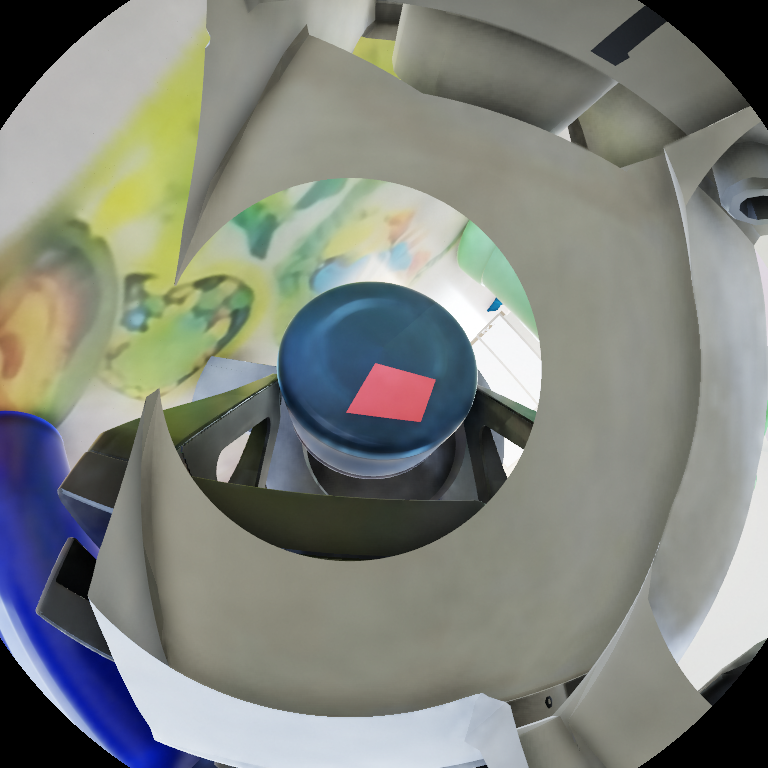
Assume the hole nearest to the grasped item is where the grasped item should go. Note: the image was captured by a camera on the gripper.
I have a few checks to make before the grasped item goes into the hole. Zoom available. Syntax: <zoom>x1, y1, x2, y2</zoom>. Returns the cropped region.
<zoom>230, 200, 620, 590</zoom>
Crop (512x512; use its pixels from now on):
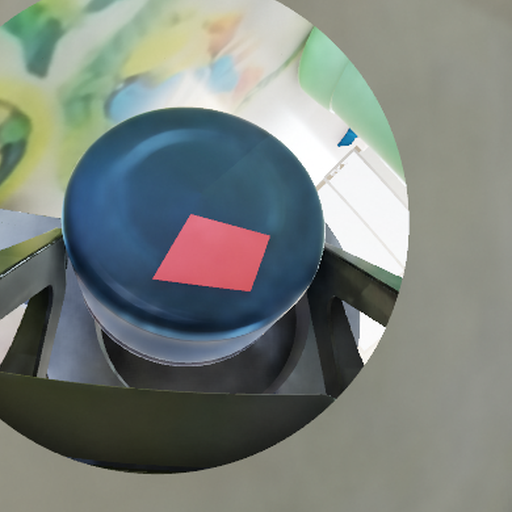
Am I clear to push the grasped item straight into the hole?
Not yet. Tilt the grasped item's rear end 3° to the left and 8° toward the bottom of the picture, pivoting on its leading end. Move the grasped item 7.7 mm to the right and 14.0 mm toward the bottom of the picture. Then push it straight in.
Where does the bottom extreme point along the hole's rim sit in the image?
[204, 418]
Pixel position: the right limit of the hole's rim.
[309, 307]
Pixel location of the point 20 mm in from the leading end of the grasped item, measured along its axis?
[191, 233]
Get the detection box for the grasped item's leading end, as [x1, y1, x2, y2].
[77, 177, 285, 366]
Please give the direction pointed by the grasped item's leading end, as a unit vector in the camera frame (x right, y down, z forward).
[-0.15, 0.47, 0.87]
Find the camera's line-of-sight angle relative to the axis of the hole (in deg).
13
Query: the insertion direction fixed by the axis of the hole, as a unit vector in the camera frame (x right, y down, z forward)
[-0.10, 0.34, 0.93]
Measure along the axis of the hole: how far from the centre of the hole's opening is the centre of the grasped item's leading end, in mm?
Unclear when looking along the axis: roughly 0 to 14 mm. A look from the side would help.
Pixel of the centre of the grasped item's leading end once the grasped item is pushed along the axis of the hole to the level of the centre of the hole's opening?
[182, 267]
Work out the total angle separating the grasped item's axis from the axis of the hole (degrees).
9
